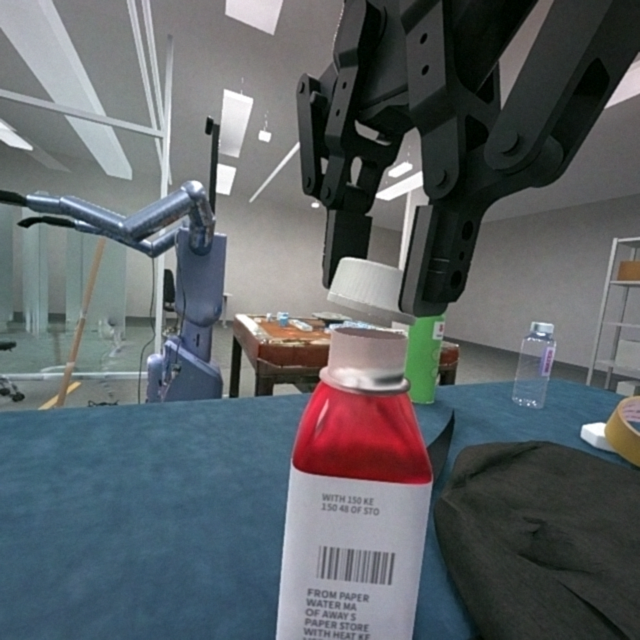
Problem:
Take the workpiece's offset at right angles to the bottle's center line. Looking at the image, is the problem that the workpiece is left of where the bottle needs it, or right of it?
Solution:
It's left of it.
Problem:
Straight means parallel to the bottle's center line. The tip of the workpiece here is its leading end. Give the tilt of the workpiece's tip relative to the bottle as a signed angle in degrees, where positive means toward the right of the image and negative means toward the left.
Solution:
-11°
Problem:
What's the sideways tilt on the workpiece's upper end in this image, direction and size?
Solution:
Right, 11°
